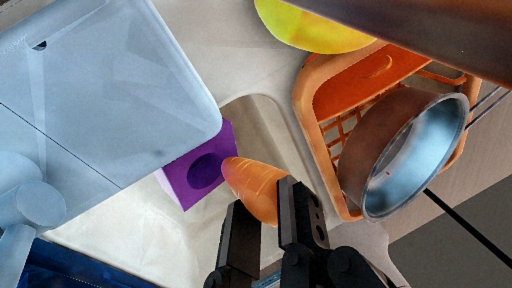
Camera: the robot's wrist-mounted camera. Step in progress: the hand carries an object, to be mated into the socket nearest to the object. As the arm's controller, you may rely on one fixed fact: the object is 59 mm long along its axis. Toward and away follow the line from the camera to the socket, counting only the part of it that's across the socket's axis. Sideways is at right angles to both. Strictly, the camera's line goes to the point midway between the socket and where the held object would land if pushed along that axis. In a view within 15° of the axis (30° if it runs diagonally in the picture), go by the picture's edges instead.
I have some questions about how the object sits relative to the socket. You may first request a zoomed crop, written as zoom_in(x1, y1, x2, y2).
zoom_in(140, 80, 290, 230)
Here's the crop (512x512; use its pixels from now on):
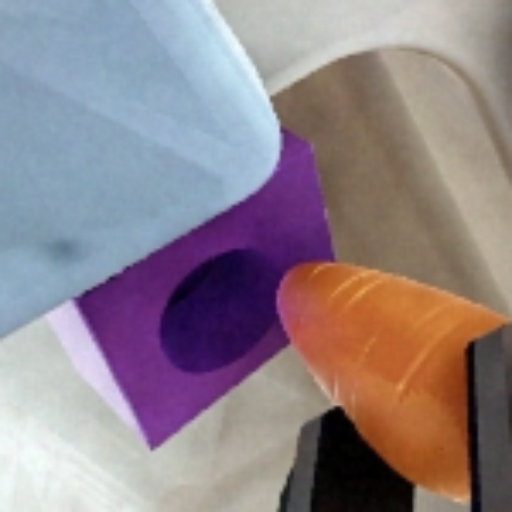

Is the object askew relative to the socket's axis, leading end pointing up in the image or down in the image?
Down

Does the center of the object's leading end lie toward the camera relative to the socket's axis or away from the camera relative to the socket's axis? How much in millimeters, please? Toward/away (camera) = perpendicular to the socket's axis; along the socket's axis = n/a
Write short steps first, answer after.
Leading end at [286, 282], socket at [225, 310]
Gap along the axis ≈ 0.3 mm
Pushed straight in, it lands at [286, 281]
Its miss has a component of 28.6 px away from the camera
Scale that way ≈ 3.4 px/mm
Offset = 28.6 / 3.4 = 8.4 mm
Answer: Away, 8.4 mm

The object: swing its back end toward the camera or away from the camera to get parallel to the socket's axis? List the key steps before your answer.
Leading end at [286, 282]
30 mm back along its center line: [404, 361]
If it were straight, that would be at [396, 364]
The difference has a component of 5.2 px away from the camera
At about 2.85 px/mm, that's 5.2 / 2.85 = 1.8 mm
Its back end leans asin(1.8 / 30) = 3° that way, so its leading end points toward the camera
Answer: Toward

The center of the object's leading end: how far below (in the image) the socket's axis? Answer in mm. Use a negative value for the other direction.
-11.1

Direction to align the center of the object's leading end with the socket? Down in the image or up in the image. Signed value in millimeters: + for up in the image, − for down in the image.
-11.1
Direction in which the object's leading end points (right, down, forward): [-0.75, -0.42, 0.51]
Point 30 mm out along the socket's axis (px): [334, 401]
